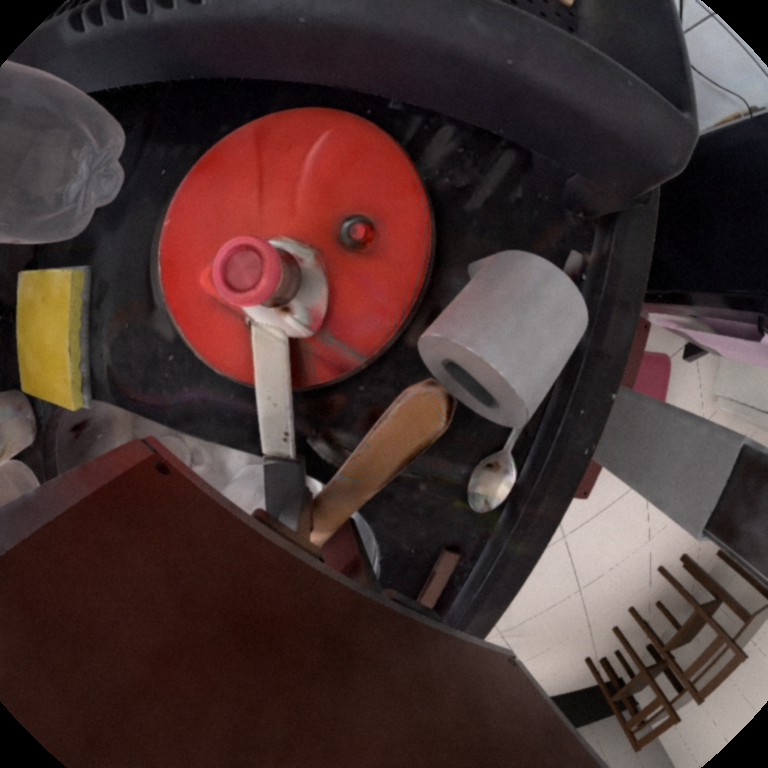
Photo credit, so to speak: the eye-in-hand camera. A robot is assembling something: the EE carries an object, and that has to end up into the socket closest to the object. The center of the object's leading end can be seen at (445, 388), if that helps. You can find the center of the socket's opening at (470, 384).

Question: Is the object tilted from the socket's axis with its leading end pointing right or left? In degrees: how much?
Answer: 3 degrees right

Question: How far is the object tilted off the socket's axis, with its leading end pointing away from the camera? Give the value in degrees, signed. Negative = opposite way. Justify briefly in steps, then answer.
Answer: If it were straight, the object would be seen about 73° from end-on
It's seen about 88° from end-on
Its tail end leans 88 - 73 = 15° away from the camera, so its leading end points towards the camera
Answer: -15

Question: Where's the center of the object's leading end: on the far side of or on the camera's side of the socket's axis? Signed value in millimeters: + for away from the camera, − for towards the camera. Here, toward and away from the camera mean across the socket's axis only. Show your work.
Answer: Leading end at (445, 388), socket at (470, 384)
Gap along the axis ≈ 5.6 mm
Pushed straight in, it lands at (452, 379)
Its miss has a component of 7.6 px away from the camera
Scale that way ≈ 0.71 px/mm
Offset = 7.6 / 0.71 = 10.7 mm
Answer: +10.7

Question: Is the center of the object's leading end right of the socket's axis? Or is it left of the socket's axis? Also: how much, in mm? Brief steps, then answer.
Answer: Leading end at (445, 388), socket at (470, 384)
Gap along the axis ≈ 5.6 mm
Pushed straight in, it lands at (452, 379)
Its miss has a component of 17.0 px left
Scale that way ≈ 2.16 px/mm
Offset = 17.0 / 2.16 = 7.9 mm
Answer: 7.9 mm left
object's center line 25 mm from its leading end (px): (409, 427)
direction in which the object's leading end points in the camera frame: [0.67, -0.74, -0.07]
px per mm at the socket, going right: 2.2
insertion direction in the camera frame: [0.65, -0.74, 0.18]
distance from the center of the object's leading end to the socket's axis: 13.3 mm
